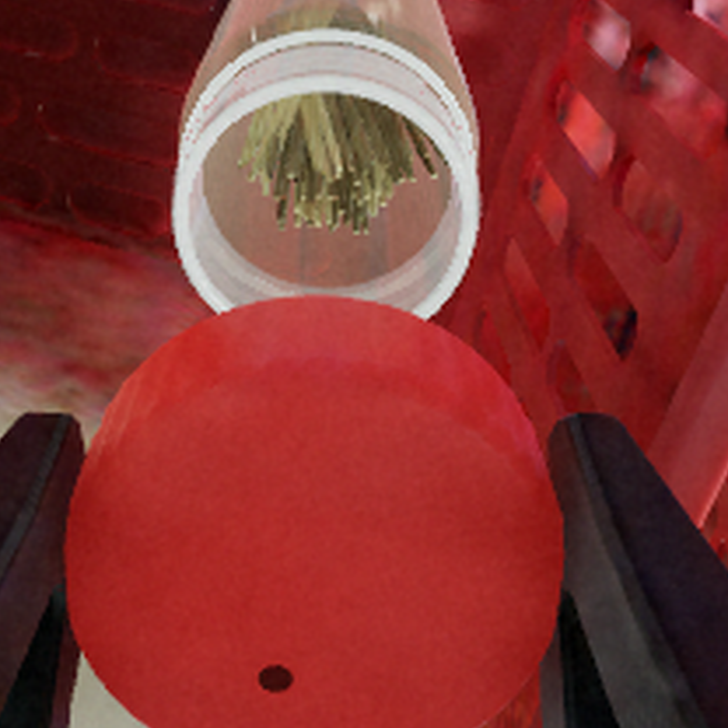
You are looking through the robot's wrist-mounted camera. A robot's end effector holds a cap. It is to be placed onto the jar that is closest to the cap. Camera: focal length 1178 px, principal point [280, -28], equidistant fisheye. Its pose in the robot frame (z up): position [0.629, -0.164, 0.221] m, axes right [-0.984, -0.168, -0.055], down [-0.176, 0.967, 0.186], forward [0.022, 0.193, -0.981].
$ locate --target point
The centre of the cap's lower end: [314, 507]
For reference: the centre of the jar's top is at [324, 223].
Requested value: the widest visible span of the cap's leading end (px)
457

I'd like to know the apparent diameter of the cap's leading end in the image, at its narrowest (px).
393

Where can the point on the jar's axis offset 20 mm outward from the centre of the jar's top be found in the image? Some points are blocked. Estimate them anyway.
[320, 303]

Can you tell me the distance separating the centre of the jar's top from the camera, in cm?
13.3 cm

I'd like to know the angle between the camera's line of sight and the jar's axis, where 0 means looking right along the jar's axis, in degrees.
23

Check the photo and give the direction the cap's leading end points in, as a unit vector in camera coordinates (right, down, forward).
[0.03, -0.03, 1.00]

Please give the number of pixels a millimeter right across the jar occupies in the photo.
8.9

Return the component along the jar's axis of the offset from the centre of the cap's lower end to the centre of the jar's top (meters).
0.032

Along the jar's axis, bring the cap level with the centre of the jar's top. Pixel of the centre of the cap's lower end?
[322, 345]

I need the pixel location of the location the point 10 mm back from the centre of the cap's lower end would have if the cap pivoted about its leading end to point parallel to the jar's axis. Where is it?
[311, 574]

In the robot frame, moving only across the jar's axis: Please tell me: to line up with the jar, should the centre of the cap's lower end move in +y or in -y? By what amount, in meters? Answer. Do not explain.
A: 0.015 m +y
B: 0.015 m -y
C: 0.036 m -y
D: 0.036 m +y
B

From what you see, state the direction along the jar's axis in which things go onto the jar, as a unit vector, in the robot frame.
[0.00, 0.00, -1.00]

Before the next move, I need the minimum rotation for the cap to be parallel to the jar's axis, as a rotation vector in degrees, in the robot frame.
[-9, 0, 0]

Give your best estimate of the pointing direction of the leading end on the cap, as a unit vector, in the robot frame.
[-0.01, 0.16, -0.99]

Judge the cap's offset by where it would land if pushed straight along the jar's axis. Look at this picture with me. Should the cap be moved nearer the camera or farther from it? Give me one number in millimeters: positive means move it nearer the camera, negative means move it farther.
+16 mm

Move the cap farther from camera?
No

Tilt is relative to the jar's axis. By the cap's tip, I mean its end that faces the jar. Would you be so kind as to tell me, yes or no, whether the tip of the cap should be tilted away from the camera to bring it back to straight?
No
